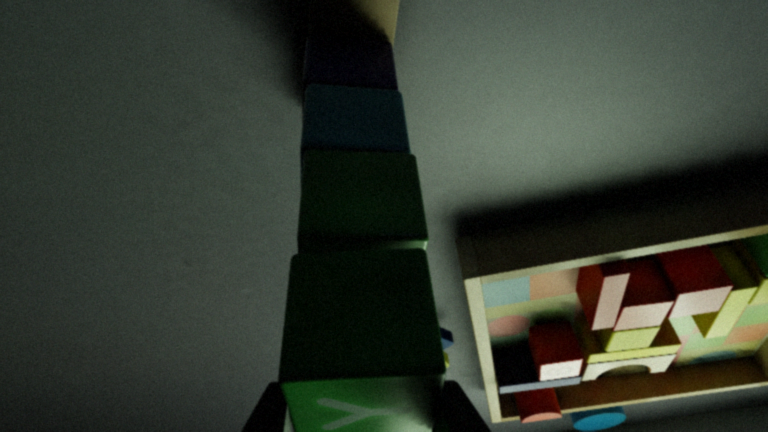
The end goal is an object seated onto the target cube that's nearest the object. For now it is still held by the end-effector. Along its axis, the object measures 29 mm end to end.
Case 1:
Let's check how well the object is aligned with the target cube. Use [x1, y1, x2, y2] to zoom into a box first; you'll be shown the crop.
[220, 102, 550, 432]
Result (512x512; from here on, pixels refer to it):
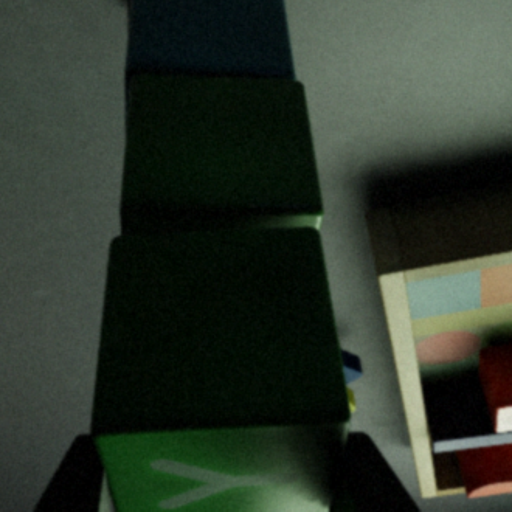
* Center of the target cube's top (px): (218, 270)
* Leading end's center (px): (218, 292)
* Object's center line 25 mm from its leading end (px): (224, 450)
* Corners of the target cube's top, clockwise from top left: (117, 207), (327, 211), (299, 320), (125, 320)
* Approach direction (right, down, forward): [-0.06, -0.74, 0.67]
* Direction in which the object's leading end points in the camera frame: [-0.06, -0.69, 0.72]
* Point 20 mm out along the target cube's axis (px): (222, 391)
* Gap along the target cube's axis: 3.9 mm
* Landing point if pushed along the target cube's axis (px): (218, 271)
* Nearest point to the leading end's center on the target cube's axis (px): (219, 291)

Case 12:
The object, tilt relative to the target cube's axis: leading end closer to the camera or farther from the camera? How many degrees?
Farther, 4°

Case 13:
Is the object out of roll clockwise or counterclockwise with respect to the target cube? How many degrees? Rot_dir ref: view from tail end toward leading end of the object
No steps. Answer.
Counterclockwise, 5°

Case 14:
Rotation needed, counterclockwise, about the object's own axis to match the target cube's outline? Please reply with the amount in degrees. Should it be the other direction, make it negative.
-5

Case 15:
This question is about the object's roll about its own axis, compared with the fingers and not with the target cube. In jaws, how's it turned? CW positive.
-5°

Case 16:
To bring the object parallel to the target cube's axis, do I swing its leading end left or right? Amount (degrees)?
0°

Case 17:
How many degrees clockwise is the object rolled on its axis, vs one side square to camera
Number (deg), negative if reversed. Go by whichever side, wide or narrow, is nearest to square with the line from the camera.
-1
